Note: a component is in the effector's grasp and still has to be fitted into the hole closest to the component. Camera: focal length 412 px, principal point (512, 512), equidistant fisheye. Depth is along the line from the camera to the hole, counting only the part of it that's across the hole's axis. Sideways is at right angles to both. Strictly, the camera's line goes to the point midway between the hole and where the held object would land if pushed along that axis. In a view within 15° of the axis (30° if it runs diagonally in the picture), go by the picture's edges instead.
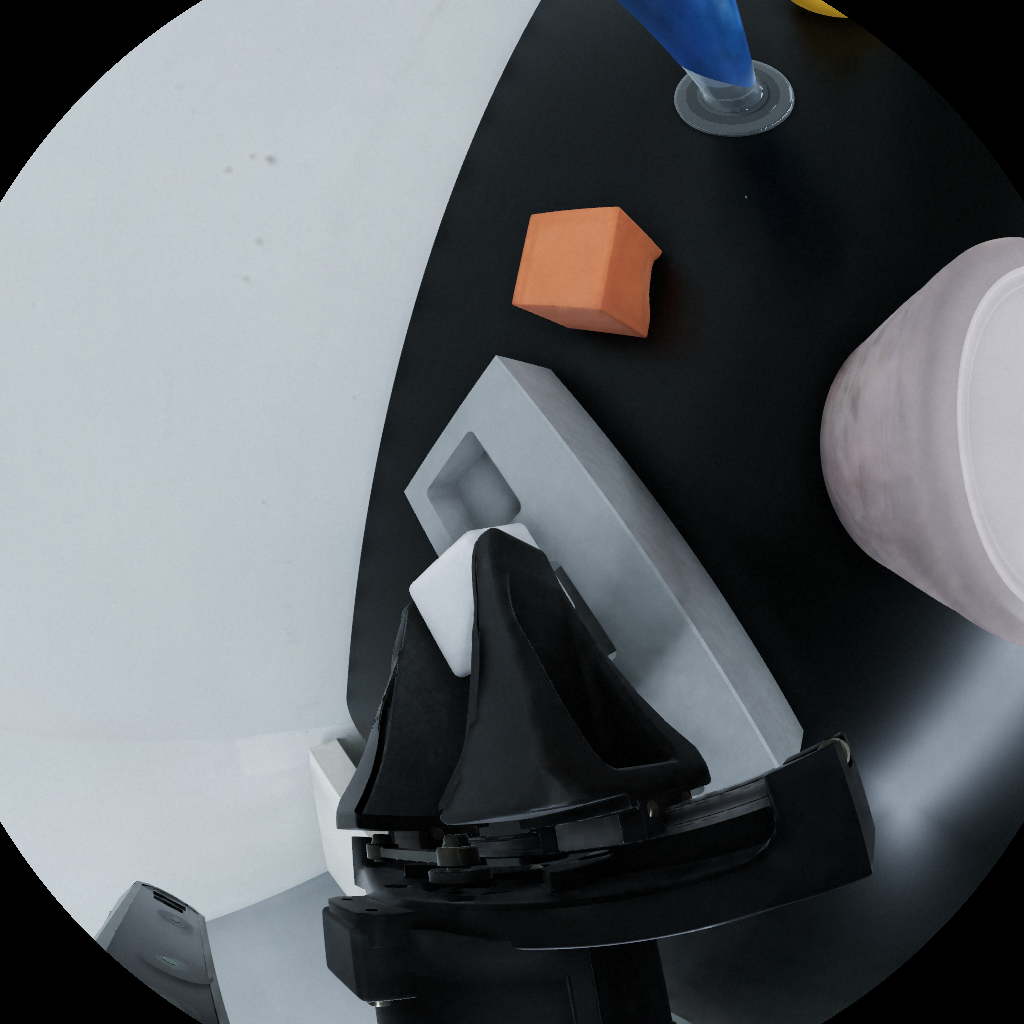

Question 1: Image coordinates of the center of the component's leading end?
(516, 590)
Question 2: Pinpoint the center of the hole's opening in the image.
(550, 631)
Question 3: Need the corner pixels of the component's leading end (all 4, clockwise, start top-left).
(464, 573), (524, 520), (579, 608), (509, 651)
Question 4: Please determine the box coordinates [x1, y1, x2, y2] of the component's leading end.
[464, 520, 579, 651]
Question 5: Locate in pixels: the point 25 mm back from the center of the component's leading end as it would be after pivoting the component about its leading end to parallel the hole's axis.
(459, 611)
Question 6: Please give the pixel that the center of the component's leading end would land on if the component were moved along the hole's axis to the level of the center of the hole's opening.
(531, 584)
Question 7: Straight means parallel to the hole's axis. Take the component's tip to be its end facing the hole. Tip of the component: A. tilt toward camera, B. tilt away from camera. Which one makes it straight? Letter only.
A
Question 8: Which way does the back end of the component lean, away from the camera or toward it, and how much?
Toward the camera, 6 degrees.
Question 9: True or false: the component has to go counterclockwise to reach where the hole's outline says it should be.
True.
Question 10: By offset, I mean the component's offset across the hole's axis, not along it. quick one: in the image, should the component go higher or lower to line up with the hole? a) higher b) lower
b
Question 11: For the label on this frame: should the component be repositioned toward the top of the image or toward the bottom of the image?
Bottom
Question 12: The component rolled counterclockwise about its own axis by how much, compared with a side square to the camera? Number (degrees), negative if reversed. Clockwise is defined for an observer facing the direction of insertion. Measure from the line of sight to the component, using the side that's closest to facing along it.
+12
